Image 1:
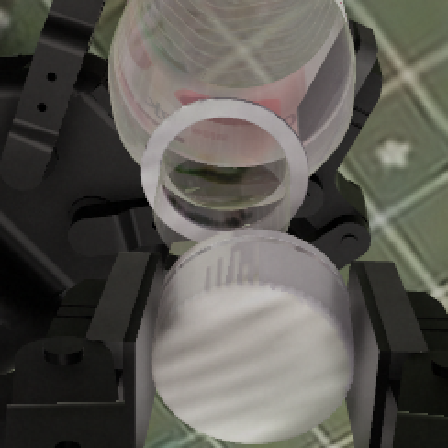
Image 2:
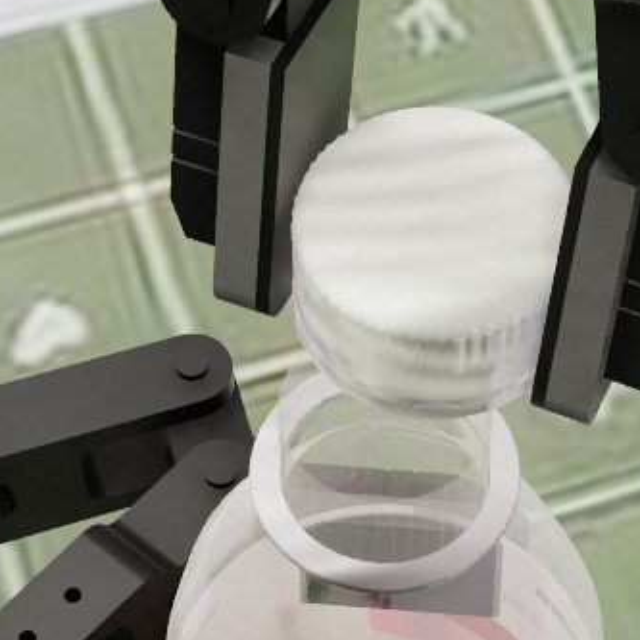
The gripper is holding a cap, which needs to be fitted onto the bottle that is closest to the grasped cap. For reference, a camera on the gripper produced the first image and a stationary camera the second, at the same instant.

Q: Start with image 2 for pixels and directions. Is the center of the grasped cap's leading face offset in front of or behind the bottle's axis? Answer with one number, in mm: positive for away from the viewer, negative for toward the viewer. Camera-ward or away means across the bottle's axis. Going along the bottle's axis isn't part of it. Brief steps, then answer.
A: Image 2: leading end at x=434, y=302, bottle at x=385, y=470
Image 1: leading end at x=254, y=311, bottle at x=224, y=176
Let g be the gap along the axis, d the offset away from image 2's camera, and s the offset to the right in image 2
s ≈ 5.4 mm
In image 2 it looks 18.8 mm out along the axis: 0.52 g + 0.86 d - 0.01 s = 18.8
In image 1 it looks 21.5 mm out along the axis: 0.48 g - 0.81 d - 0.34 s = 21.5
Solving: g = 42.4 mm, d = -3.7 mm
Answer: -3.7
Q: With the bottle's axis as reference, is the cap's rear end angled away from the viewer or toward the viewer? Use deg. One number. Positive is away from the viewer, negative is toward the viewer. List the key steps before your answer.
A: Leading end at x=434, y=302
10 mm back along its center line: x=436, y=249
If it were straight, that would be at x=435, y=250
The difference has a component of 1.4 px away from the viewer
At about 7.57 px/mm, that's 1.4 / 7.57 = 0.2 mm
Its rear end leans asin(0.2 / 10) = 1° that way, so its leading end points toward the viewer
Answer: 1
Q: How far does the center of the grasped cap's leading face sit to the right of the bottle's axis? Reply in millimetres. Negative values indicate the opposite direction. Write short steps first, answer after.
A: Leading end at x=434, y=302, bottle at x=385, y=470
Gap along the axis ≈ 42.5 mm
Pushed straight on, it lands at x=428, y=497
Its miss has a component of 43.7 px to the right
Scale that way ≈ 8.15 px/mm
Offset = 43.7 / 8.15 = 5.4 mm
Answer: 5.4
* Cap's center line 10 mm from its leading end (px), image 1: x=253, y=347
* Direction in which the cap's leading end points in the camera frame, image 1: [0.07, -0.49, 0.87]
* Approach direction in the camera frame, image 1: [0.06, -0.51, 0.86]
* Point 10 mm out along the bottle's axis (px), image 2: x=385, y=427
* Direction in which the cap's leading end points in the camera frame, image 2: [-0.05, 0.52, 0.85]
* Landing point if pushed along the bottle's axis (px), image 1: x=256, y=184
